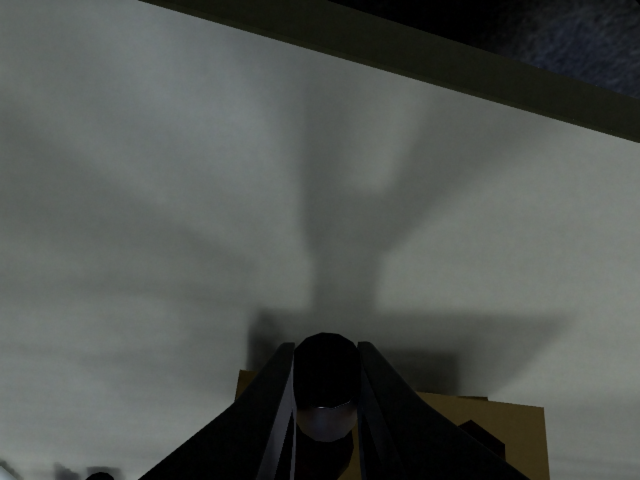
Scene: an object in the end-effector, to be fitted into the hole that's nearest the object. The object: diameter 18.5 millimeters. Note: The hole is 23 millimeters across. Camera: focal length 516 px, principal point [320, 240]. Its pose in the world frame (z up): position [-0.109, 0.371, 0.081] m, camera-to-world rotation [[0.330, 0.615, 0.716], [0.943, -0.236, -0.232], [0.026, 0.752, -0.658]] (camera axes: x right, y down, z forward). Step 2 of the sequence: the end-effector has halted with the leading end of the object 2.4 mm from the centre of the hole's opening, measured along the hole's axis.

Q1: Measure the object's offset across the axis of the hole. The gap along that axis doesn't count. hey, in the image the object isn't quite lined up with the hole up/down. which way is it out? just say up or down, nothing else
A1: up

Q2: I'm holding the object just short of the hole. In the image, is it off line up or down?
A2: up

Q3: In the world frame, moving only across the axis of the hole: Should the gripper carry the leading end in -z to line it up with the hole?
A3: no

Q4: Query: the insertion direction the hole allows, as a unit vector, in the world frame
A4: [0.87, -0.41, -0.27]

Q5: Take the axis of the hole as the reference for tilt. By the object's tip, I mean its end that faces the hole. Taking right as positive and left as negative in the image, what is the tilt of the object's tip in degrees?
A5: 6.2°

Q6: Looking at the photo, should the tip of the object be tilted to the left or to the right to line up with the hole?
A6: To the left.

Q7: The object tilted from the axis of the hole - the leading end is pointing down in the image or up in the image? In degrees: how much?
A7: down, 2.2°

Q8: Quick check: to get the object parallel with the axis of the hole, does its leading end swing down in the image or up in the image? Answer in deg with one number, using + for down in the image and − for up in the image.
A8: -2.2

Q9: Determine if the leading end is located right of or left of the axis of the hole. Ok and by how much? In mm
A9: right, 3 mm

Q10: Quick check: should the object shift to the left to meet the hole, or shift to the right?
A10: It should shift to the left.
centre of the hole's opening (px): [312, 442]
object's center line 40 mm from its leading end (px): [326, 373]
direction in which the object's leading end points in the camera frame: [0.01, 0.47, 0.88]
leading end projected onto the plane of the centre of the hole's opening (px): [325, 408]
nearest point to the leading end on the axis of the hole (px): [313, 441]
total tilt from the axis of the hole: 6.5°
